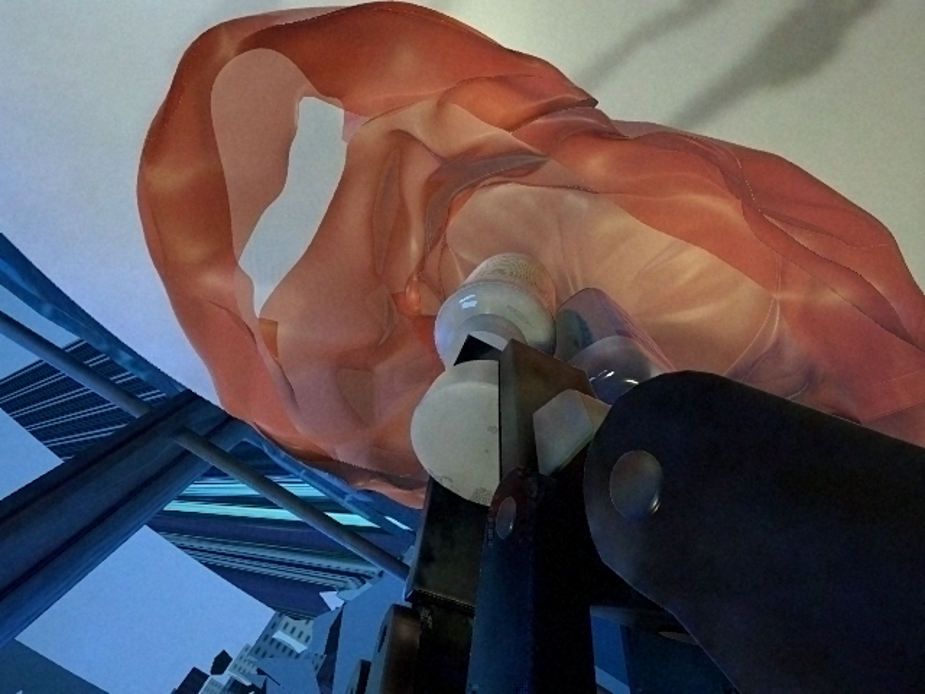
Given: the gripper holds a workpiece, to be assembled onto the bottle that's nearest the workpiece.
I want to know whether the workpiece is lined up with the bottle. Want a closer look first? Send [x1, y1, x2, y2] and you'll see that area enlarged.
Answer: [370, 230, 640, 500]
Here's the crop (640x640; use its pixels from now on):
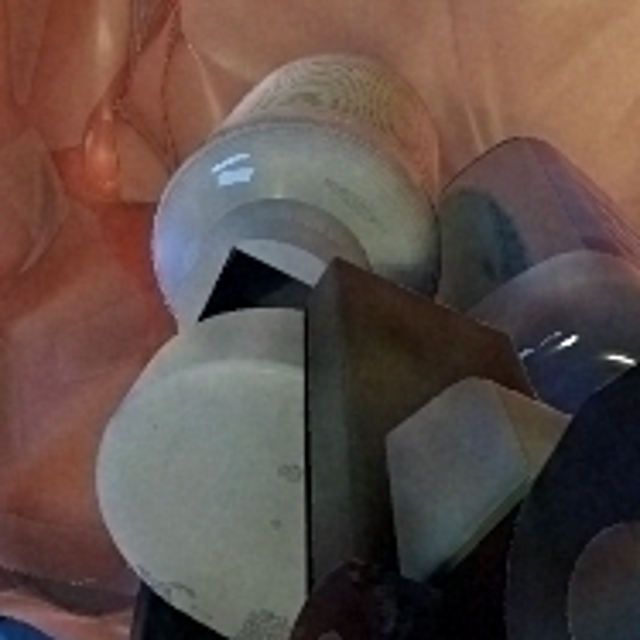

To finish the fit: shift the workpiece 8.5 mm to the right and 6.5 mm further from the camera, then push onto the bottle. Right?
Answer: No. That move goes the wrong way. Shift the workpiece 8.5 mm to the left and 6.5 mm further from the camera. Then push it straight on.

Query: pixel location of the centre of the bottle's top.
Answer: (265, 325)

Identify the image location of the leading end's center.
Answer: (288, 457)

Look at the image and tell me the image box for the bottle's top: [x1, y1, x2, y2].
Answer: [177, 240, 359, 402]

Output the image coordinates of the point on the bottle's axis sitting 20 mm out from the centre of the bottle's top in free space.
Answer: (237, 397)

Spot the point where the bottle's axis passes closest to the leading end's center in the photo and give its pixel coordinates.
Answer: (208, 470)

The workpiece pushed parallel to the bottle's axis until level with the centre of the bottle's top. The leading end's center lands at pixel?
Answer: (326, 310)

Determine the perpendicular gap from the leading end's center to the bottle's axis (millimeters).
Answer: 10.7 mm
